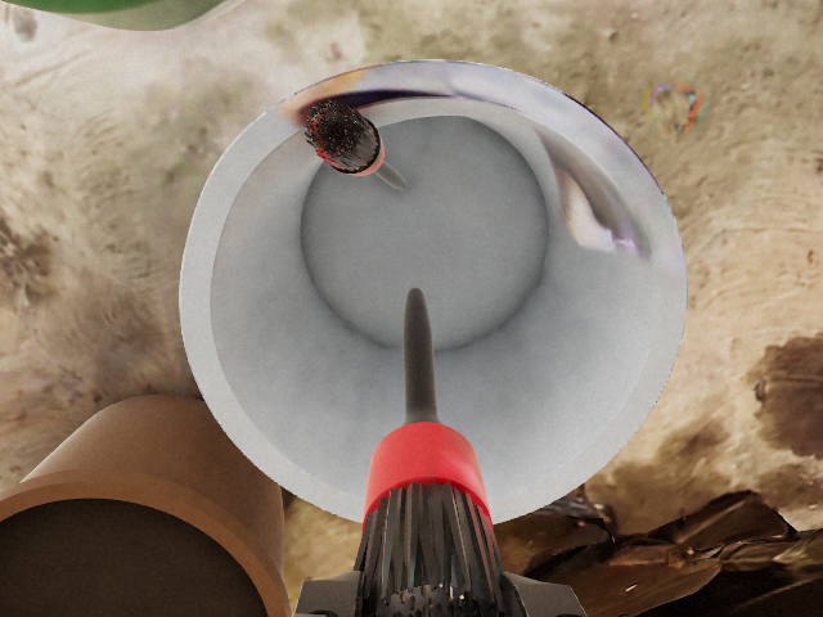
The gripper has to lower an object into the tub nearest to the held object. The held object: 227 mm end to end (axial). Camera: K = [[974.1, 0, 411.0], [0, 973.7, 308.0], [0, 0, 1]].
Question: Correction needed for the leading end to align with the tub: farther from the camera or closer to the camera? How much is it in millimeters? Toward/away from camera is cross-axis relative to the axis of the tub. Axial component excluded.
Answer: 21 mm farther
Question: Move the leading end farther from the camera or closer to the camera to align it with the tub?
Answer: farther
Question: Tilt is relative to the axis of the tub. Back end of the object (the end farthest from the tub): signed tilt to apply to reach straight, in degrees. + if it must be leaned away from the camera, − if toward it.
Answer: -1.6°
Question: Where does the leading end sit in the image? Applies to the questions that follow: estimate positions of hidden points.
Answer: x=415, y=292
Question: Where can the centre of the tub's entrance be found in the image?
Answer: x=434, y=312
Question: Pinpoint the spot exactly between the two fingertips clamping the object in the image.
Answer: x=429, y=578
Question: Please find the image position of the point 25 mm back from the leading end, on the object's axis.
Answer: x=416, y=314
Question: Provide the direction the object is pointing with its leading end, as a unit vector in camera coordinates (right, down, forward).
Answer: [-0.02, -0.36, 0.93]
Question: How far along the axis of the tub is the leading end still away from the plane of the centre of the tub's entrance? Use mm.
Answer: 32 mm
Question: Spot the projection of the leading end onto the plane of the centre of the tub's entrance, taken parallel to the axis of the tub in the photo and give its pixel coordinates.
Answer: x=413, y=269
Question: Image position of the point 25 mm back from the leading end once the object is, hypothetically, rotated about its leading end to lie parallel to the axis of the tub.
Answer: x=416, y=312
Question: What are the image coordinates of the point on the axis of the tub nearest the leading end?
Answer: x=437, y=337
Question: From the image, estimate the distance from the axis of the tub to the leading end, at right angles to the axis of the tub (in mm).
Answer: 23
